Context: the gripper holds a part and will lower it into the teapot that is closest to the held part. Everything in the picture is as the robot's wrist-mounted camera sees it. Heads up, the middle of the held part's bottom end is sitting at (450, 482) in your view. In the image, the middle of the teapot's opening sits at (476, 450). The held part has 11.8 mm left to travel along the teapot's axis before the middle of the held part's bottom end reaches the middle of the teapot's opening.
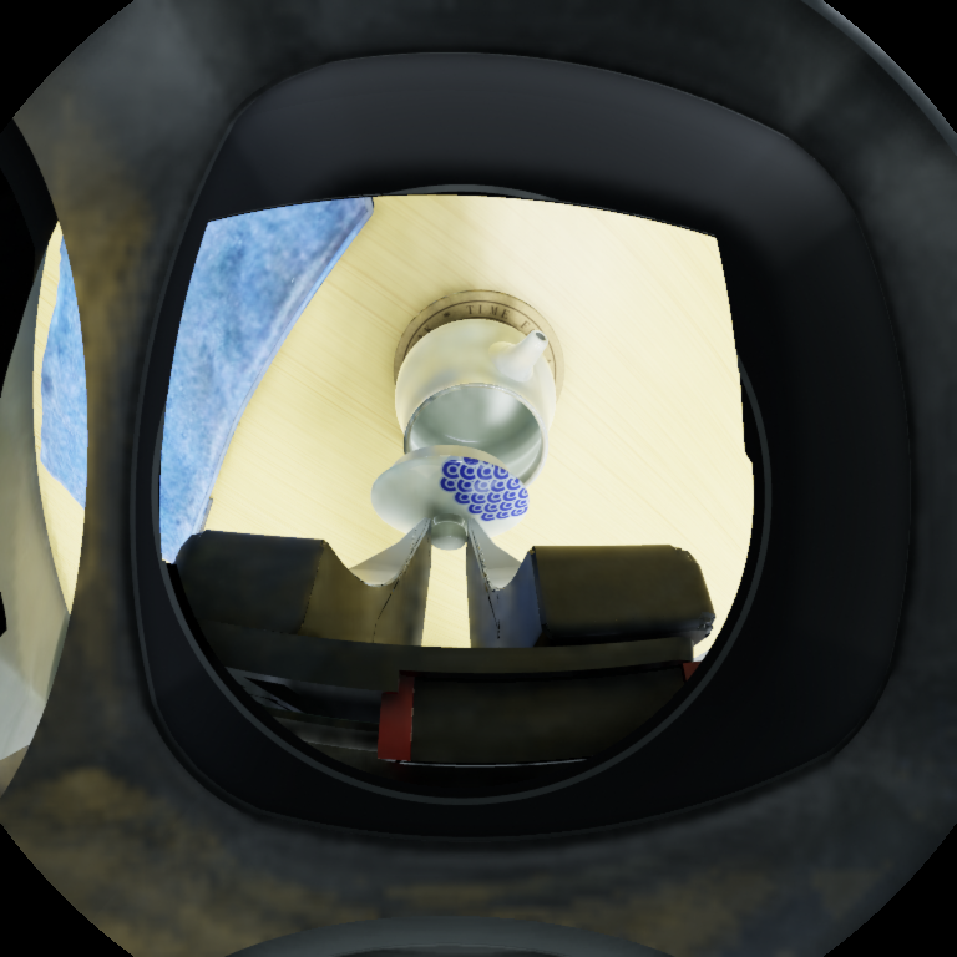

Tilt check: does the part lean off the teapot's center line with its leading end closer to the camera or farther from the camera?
closer
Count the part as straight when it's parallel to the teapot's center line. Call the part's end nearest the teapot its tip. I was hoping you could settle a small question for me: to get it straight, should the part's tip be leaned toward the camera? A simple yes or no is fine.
No
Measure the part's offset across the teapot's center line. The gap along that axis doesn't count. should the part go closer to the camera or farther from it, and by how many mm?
closer to the camera, 8.5 mm
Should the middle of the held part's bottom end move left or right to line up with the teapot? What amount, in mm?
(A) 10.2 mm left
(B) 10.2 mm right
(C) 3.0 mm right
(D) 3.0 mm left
B
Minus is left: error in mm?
-10.2 mm
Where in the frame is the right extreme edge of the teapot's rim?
(543, 453)
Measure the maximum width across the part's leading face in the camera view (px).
124 px
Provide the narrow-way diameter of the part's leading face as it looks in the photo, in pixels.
71 px
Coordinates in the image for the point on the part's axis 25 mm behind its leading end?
(448, 537)
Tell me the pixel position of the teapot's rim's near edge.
(479, 387)
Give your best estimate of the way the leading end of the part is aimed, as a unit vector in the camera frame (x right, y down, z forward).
[0.00, -0.82, 0.58]
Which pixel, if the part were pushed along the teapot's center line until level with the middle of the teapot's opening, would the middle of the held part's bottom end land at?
(451, 466)
